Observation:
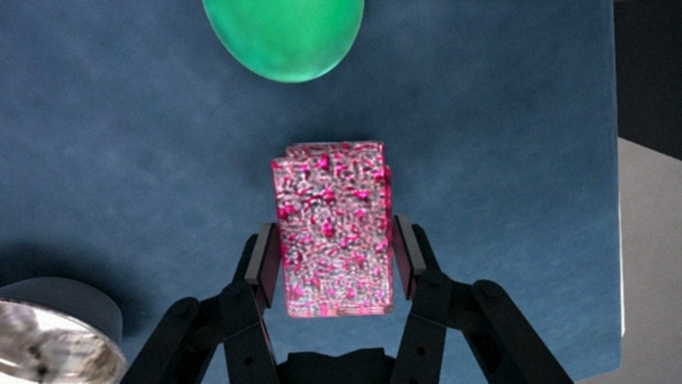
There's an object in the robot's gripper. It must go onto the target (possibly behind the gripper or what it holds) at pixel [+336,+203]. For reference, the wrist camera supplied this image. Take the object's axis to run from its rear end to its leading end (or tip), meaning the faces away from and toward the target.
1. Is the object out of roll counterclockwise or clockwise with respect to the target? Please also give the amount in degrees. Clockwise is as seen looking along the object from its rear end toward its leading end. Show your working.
Across its leading end, its midline runs from (286, 246) to (392, 241)
Matched to the target, that would run from (286, 247) to (392, 240)
So it's rolled about 1° clockwise
=> 1° clockwise

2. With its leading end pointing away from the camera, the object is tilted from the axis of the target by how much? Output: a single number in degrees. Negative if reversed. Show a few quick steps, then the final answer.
If it were straight, the object would be seen about 43° from end-on
It's seen about 20° from end-on
Its rear end leans 43 - 20 = 23° towards the camera, so its leading end points away from the camera
=> 23

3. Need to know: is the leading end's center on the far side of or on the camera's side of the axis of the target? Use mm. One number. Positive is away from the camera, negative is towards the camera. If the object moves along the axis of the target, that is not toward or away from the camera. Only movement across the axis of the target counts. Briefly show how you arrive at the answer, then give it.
Leading end at (339, 244), target at (336, 203)
Gap along the axis ≈ 42.6 mm
Pushed straight on, it lands at (336, 202)
Its miss has a component of 1.1 px towards the camera
Scale that way ≈ 1.18 px/mm
Offset = 1.1 / 1.18 = 0.9 mm
=> -0.9
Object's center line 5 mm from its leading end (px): (339, 247)
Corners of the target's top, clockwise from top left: (283, 147), (379, 139), (378, 247), (303, 253)
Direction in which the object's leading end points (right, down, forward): [0.00, -0.16, 0.99]
